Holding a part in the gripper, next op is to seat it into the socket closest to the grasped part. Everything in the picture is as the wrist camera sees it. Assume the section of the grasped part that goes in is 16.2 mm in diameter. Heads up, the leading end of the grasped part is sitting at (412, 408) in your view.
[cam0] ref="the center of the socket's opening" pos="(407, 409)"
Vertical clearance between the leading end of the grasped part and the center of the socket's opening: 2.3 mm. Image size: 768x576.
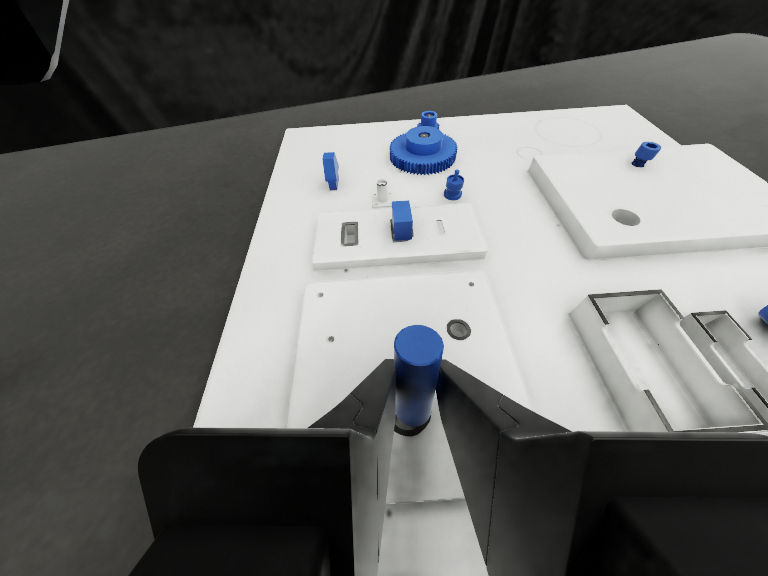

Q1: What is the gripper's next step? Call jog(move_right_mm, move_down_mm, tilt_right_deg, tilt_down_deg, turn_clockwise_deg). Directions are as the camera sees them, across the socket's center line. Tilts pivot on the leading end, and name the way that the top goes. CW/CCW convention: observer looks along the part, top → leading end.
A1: jog(-2.4, -0.1, 0, 12, 0)
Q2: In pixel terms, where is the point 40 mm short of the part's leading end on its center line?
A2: (417, 359)
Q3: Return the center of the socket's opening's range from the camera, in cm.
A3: 13.7 cm
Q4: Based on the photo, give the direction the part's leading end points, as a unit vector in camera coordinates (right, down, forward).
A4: [0.04, 0.73, 0.68]
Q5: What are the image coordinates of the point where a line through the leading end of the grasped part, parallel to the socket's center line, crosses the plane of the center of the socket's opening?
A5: (412, 409)
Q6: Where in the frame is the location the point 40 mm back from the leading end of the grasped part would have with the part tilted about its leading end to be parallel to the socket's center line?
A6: (418, 381)
